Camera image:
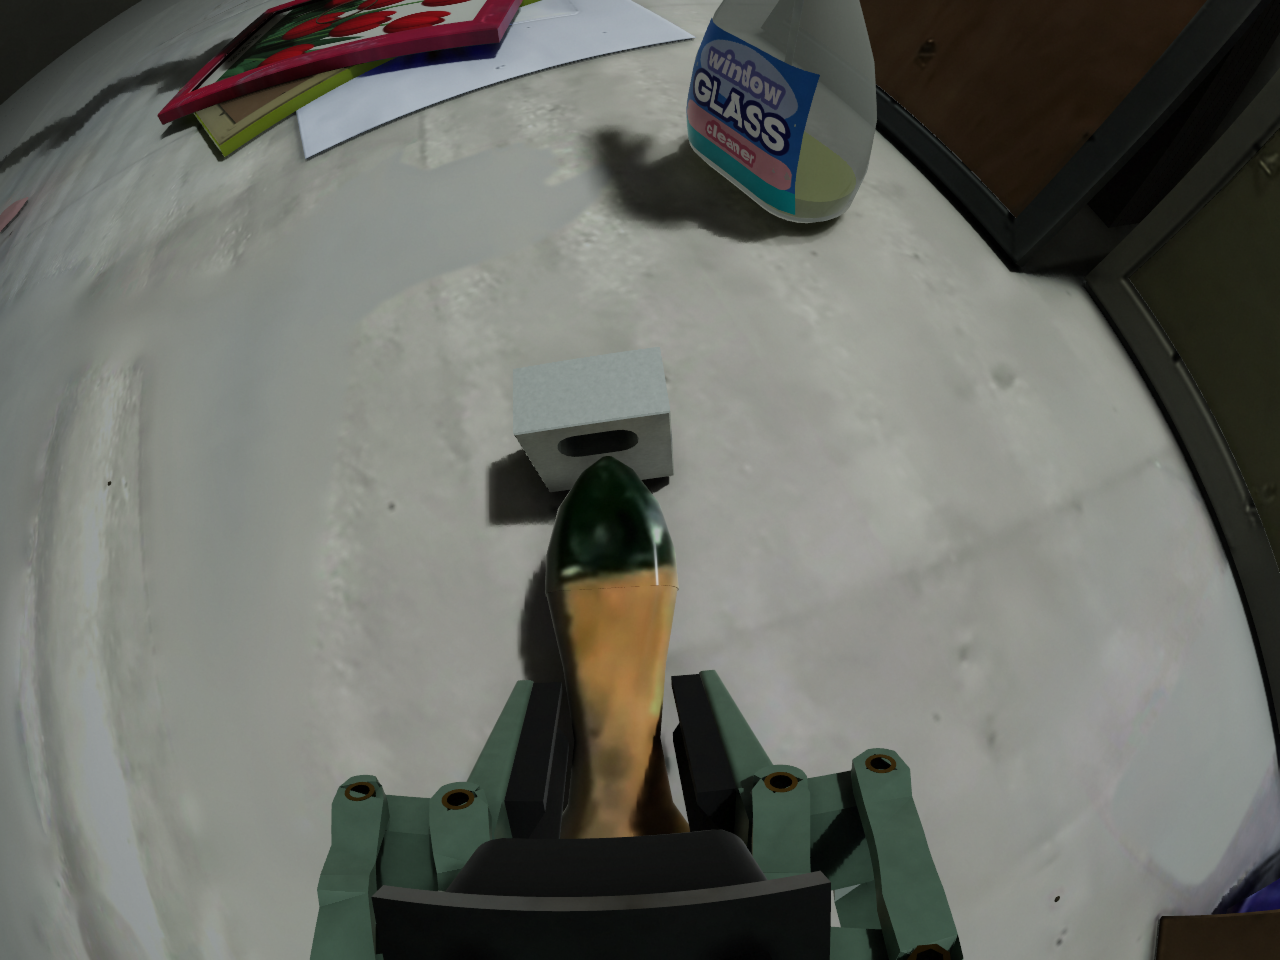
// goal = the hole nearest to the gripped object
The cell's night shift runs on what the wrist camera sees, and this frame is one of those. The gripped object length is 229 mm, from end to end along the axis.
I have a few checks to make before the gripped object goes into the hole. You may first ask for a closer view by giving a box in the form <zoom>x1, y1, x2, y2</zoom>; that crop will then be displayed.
<zoom>400, 310, 790, 700</zoom>
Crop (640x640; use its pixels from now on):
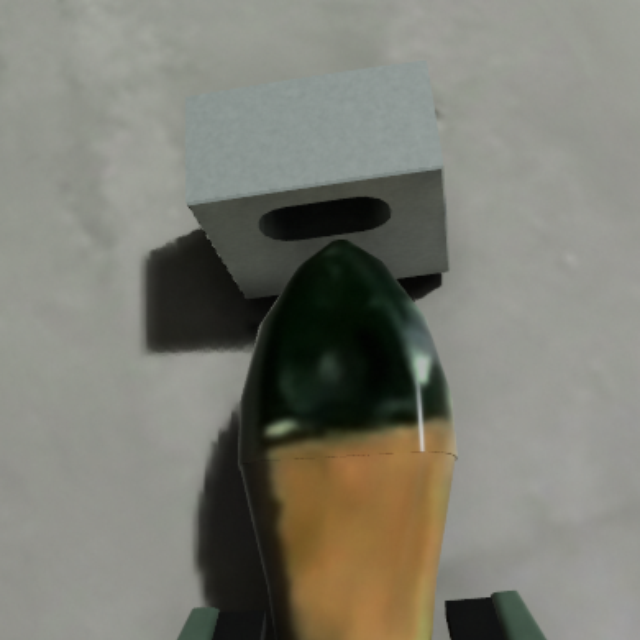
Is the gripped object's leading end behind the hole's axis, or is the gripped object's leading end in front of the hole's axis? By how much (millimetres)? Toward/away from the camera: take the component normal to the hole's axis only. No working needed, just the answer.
4.0 mm in front
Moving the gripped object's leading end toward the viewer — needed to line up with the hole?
no
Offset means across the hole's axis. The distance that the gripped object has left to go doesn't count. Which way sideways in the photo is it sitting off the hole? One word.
right
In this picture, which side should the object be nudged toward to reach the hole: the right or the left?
It should be nudged toward the left.
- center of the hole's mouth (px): (324, 219)
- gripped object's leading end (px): (340, 244)
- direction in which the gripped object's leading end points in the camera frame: [-0.05, -0.92, 0.39]
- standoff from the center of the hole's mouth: 7.4 mm
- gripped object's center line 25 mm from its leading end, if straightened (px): (353, 373)
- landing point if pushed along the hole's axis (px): (337, 208)
